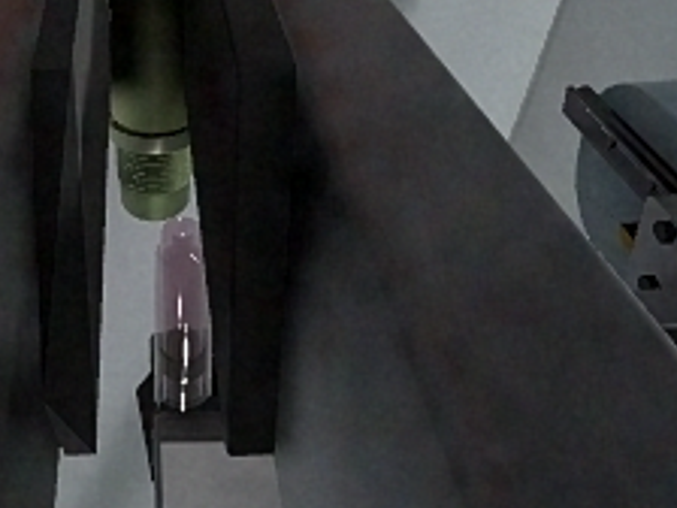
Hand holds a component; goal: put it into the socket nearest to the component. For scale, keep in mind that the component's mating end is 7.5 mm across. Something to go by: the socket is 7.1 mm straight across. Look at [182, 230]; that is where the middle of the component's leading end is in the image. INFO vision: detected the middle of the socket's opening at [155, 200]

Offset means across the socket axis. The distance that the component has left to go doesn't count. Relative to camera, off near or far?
Far
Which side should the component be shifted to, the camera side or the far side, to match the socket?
The camera side, 3 mm.
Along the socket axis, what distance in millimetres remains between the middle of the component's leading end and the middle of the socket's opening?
7 mm
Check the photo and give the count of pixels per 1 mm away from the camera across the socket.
5.1
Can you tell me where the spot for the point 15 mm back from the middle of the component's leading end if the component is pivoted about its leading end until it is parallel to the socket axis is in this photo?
[183, 319]
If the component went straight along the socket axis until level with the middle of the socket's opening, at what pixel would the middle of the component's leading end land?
[182, 187]
